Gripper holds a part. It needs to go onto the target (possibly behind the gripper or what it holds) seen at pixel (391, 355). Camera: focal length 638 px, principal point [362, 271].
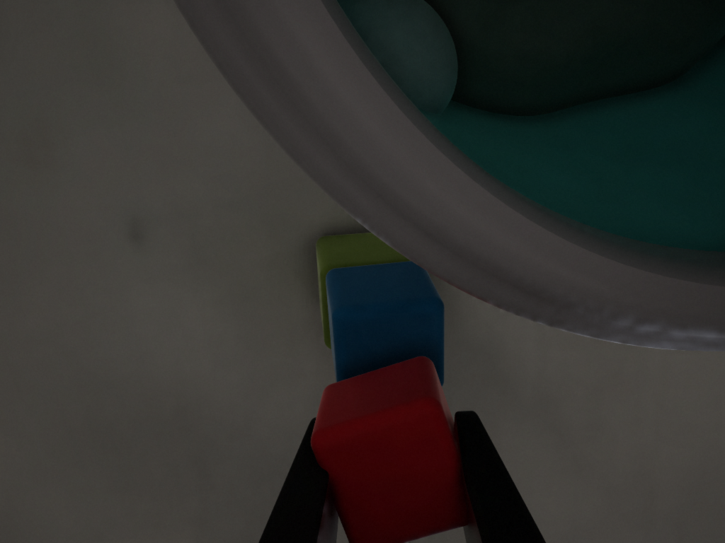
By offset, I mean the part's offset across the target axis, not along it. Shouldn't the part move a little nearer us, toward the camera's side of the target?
Yes
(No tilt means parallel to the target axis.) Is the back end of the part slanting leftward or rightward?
It slants leftward.
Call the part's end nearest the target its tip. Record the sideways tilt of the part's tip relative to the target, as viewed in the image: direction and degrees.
Right, 6°
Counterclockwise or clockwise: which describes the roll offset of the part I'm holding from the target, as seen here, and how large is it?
Counterclockwise, 16°.
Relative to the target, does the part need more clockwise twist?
Yes.
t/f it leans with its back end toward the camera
true
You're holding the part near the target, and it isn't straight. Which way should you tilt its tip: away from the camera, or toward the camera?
toward
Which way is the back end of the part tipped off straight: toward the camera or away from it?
The back end is tipped toward the camera.
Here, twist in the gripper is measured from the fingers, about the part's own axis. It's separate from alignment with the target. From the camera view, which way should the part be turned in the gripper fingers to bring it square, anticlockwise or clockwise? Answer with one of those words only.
clockwise
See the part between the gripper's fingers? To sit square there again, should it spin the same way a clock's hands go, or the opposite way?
It should spin the same way as a clock's hands, by 15°.
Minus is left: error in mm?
-3.5 mm
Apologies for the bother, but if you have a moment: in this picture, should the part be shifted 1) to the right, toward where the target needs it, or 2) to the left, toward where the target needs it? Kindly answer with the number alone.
1
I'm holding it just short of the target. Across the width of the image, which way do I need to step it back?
To the right.
